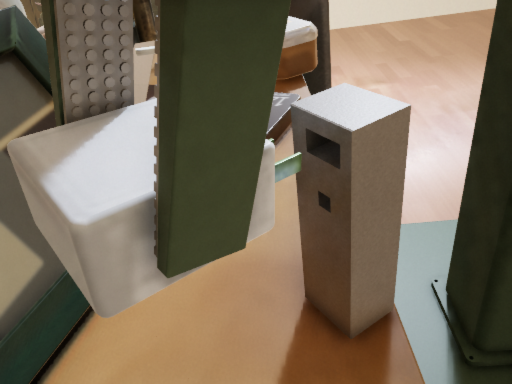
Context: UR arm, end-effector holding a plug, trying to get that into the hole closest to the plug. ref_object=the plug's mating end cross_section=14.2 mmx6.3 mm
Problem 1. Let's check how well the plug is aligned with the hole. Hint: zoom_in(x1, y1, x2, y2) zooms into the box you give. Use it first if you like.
zoom_in(240, 100, 360, 220)
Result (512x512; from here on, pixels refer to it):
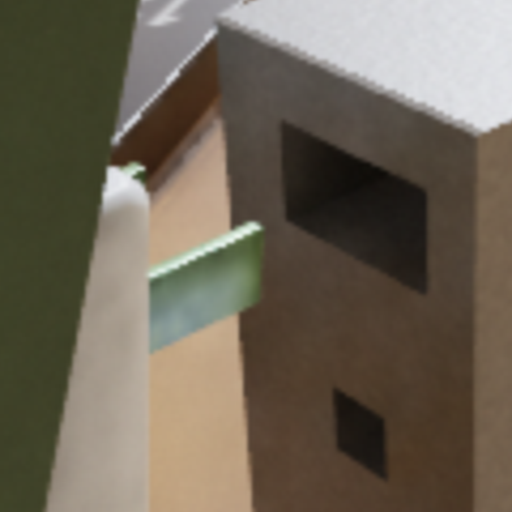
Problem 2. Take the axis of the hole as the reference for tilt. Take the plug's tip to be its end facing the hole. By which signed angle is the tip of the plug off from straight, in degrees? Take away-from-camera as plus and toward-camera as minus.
+8°
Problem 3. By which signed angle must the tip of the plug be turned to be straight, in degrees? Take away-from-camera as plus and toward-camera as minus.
-8°
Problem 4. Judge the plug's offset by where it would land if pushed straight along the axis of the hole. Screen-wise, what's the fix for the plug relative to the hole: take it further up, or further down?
Take it further down on the screen.
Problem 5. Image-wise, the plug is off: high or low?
High
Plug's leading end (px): [197, 230]
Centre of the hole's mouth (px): [351, 206]
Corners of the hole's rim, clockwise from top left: [279, 118], [427, 190], [428, 297], [285, 219]
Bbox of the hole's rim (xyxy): [279, 118, 428, 297]
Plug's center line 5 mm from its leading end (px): [148, 252]
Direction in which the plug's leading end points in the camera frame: [0.77, -0.37, 0.52]
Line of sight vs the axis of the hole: 56°
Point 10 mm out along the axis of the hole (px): [250, 252]
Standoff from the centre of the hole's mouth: 12.5 mm
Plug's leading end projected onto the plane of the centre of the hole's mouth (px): [325, 174]
